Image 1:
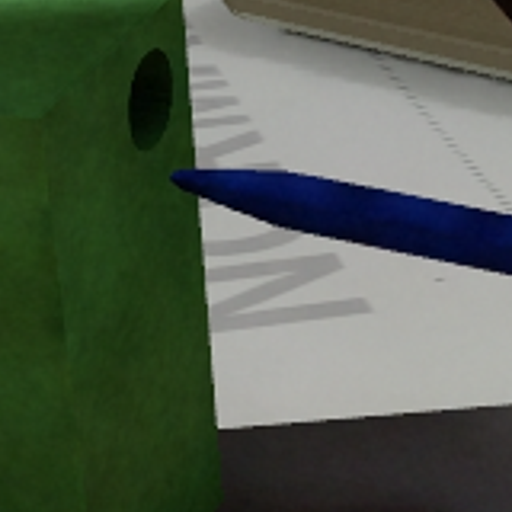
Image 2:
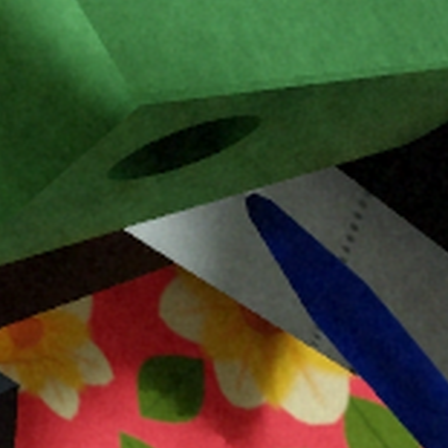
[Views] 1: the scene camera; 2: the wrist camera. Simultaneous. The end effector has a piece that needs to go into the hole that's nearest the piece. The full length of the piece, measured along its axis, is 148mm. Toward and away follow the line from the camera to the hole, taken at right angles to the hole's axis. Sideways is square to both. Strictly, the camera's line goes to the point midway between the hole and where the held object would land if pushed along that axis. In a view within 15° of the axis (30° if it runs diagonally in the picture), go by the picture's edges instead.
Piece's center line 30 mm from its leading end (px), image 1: [440, 230]
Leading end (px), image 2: [249, 195]
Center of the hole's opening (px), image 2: [188, 148]
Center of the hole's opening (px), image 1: [151, 100]
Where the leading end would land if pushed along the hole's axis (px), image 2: [225, 155]
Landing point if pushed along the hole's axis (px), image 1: [139, 172]
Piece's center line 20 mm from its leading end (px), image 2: [388, 359]
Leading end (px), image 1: [171, 176]
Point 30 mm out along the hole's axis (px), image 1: [410, 132]
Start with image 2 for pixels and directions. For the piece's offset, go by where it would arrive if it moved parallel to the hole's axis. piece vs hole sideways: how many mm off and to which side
2.2 mm, right
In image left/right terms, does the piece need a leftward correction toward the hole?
Yes
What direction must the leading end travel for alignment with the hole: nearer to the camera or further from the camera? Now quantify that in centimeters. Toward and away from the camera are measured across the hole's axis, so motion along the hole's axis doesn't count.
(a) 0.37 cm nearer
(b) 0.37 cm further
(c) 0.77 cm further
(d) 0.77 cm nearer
d
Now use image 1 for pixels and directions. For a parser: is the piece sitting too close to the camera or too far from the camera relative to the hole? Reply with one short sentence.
It is too close to the camera.
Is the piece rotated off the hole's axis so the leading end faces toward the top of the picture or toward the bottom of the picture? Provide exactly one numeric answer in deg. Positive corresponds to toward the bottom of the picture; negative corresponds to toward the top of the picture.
-3
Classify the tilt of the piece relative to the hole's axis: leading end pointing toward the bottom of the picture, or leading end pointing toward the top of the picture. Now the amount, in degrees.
Up, 3°
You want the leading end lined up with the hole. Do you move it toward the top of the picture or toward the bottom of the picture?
Up
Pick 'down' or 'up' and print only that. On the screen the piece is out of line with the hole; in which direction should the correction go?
up
